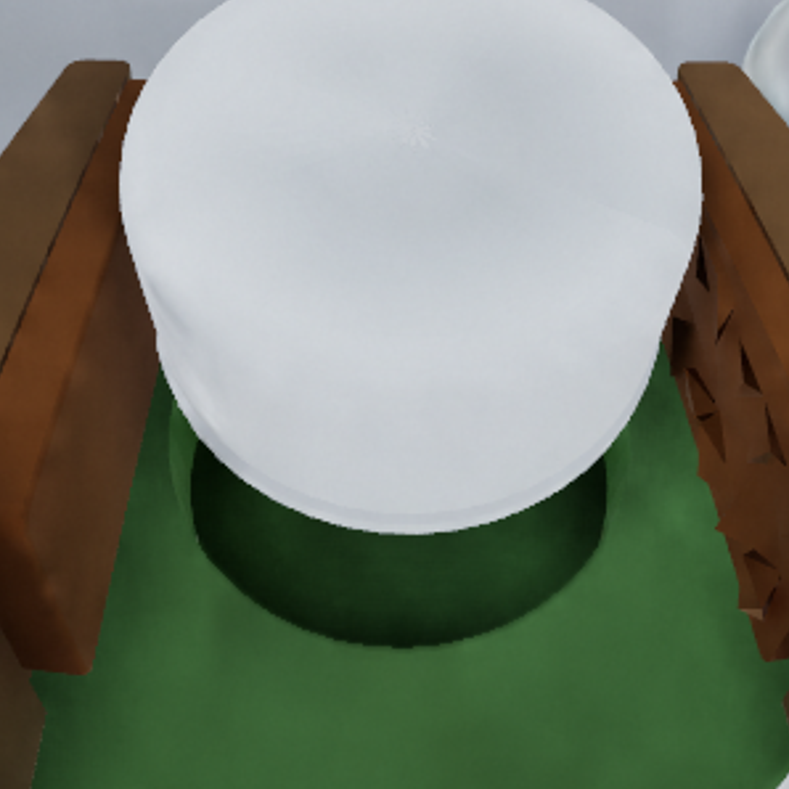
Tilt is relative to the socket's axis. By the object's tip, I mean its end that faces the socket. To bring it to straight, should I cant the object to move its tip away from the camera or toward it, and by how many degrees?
Tip toward the camera, 3°
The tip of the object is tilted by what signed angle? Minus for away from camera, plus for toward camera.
-3°
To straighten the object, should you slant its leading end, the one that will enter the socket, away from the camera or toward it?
toward
